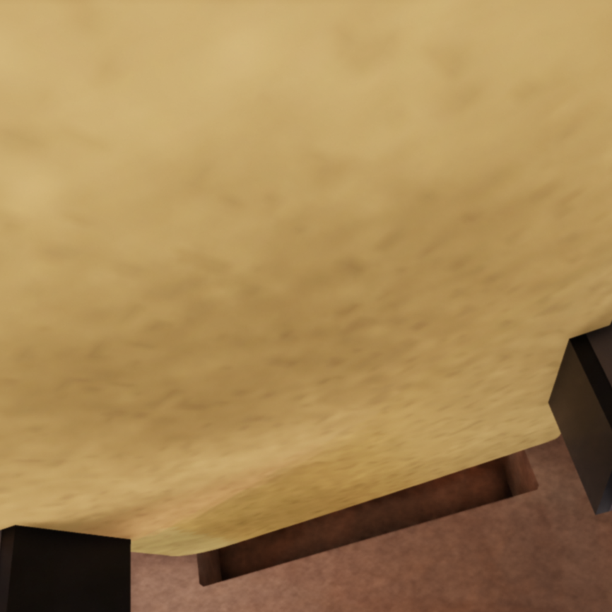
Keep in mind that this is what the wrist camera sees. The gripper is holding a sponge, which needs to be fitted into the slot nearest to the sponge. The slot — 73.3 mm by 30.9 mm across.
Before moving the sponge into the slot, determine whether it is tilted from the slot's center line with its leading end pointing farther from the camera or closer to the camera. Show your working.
Leading end at [352, 423]
50 mm back along its center line: [264, 314]
If it were straight, that would be at [328, 232]
The difference has a component of 63.6 px closer to the camera
At about 6.58 px/mm, that's 63.6 / 6.58 = 9.7 mm
Its back end leans asin(9.7 / 50) = 11° that way, so its leading end points farther from the camera
=> farther
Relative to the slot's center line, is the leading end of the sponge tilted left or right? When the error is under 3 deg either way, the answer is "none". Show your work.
Leading end at [352, 423]
50 mm back along its center line: [264, 314]
If it were straight, that would be at [328, 232]
The difference has a component of 71.8 px left
At about 8.7 px/mm, that's 71.8 / 8.7 = 8.3 mm
Its back end leans asin(8.3 / 50) = 10° that way, so its leading end points right
=> right
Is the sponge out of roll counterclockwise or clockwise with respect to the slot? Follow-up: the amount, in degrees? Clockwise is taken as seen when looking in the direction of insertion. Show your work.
Across its leading end, its midline runs from [195, 476] to [518, 368]
Matched to the slot, that would run from [195, 479] to [517, 365]
So it's rolled about 1° clockwise
=> 1 deg clockwise
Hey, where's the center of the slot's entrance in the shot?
[357, 467]
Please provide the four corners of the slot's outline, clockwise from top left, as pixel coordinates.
[182, 449], [490, 366], [547, 486], [200, 587]
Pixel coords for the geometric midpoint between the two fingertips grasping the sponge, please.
[284, 304]
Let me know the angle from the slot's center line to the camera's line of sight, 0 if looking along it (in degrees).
23
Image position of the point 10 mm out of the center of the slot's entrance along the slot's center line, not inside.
[355, 448]
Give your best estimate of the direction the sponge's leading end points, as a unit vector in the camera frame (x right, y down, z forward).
[0.20, 0.34, 0.92]
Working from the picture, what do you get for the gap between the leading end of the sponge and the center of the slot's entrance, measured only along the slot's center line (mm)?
20.6
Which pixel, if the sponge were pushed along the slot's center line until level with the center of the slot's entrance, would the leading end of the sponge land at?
[358, 466]
